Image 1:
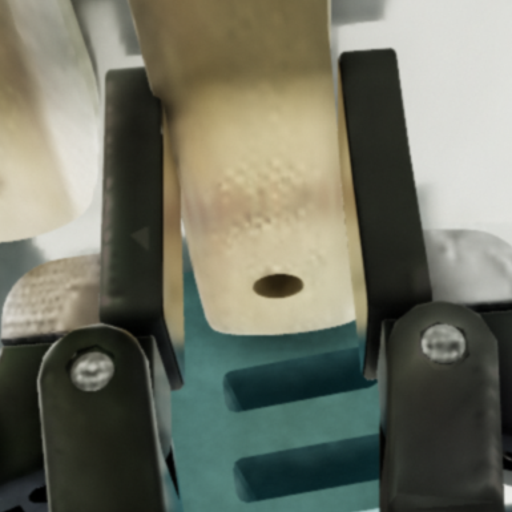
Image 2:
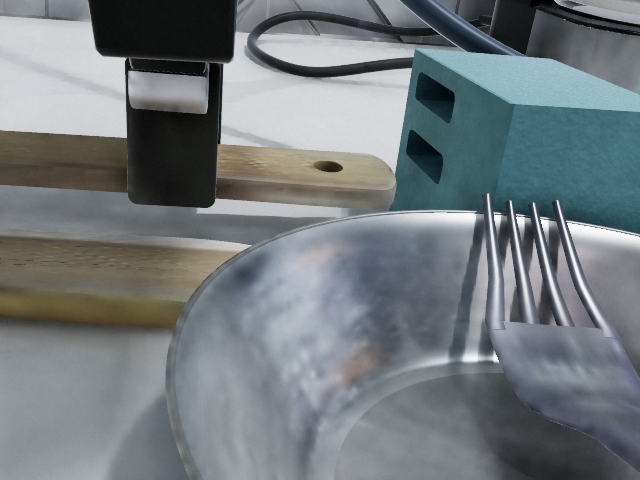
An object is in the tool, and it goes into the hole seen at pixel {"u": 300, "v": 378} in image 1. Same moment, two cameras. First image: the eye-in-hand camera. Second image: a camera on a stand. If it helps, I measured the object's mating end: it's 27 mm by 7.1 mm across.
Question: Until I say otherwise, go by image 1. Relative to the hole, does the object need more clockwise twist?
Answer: No.

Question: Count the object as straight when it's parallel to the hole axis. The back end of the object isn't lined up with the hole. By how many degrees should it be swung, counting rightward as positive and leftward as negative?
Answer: -5.0°

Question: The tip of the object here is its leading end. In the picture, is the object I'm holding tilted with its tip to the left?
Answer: Yes

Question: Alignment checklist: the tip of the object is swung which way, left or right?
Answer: left

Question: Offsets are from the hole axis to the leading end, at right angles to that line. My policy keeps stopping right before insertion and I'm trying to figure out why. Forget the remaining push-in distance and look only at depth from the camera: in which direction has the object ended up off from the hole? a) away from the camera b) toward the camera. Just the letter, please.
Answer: a
